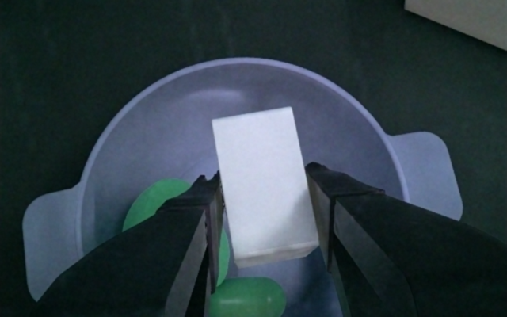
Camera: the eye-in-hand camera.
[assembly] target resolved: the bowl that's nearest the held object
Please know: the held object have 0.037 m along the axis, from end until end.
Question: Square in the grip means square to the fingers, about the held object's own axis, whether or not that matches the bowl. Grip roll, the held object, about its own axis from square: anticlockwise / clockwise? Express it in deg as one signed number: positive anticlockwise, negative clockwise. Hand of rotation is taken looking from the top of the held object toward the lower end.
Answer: 6.5

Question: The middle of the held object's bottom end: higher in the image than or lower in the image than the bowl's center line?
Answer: lower

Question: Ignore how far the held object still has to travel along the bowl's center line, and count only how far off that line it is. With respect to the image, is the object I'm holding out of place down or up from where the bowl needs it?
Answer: down
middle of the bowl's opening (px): (243, 210)
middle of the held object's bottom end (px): (261, 204)
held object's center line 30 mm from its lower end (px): (263, 184)
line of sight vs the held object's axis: 10.0°
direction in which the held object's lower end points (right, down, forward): [0.00, 0.26, 0.97]
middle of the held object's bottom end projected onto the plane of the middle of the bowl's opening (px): (260, 215)
